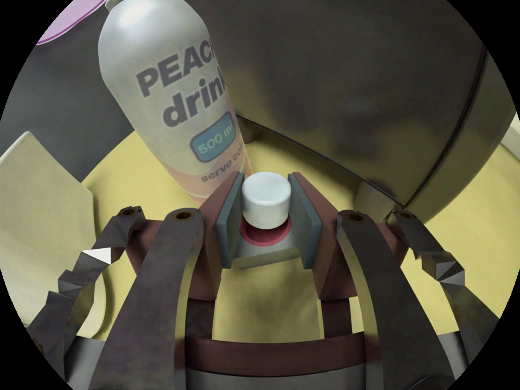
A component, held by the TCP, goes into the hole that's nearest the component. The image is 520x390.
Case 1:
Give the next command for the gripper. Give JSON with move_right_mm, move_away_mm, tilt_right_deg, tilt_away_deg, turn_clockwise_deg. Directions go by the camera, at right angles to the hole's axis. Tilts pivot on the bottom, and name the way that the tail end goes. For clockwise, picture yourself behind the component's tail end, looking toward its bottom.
{"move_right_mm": -2.5, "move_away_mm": 0.8, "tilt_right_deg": -14, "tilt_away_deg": -8, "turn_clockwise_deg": 0}

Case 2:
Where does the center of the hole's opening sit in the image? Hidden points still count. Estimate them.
(264, 220)

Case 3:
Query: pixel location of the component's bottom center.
(265, 211)

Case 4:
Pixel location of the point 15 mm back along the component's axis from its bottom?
(266, 192)

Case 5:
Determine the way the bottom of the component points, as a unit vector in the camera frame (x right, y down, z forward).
[0.00, 0.72, 0.70]

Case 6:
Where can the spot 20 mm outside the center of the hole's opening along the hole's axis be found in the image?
(258, 204)

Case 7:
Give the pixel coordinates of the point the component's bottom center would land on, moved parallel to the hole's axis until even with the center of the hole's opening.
(268, 219)
